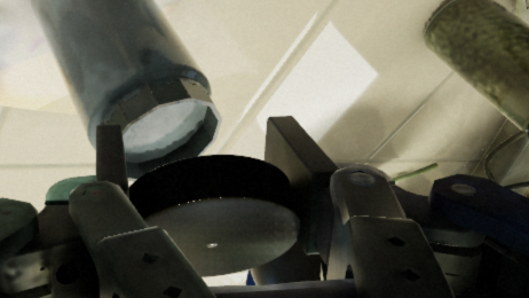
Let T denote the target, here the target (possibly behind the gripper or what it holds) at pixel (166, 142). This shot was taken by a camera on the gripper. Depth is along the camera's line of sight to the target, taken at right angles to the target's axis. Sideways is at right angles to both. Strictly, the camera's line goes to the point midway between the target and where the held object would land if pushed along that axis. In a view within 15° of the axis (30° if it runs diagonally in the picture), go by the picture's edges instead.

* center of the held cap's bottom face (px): (204, 200)
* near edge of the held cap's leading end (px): (183, 157)
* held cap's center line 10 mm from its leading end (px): (210, 235)
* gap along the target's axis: 28 mm
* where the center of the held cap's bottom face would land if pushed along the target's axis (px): (161, 122)
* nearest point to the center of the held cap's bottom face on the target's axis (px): (207, 218)

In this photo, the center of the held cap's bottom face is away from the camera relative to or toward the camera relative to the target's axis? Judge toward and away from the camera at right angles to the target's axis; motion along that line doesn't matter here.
toward

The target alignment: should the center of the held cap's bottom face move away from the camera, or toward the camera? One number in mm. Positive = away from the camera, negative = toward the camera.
+11

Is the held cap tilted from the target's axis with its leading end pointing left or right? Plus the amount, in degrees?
right, 18°

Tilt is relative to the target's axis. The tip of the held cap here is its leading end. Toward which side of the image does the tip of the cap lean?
Right
